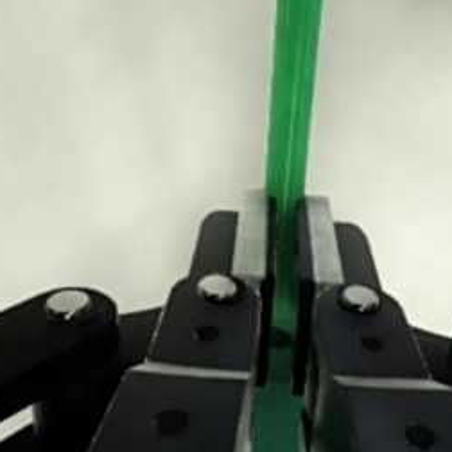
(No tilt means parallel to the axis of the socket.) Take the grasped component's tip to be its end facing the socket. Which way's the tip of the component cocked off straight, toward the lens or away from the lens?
Away
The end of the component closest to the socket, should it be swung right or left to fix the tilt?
It should be swung left.
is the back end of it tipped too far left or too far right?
left
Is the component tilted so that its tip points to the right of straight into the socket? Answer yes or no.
yes
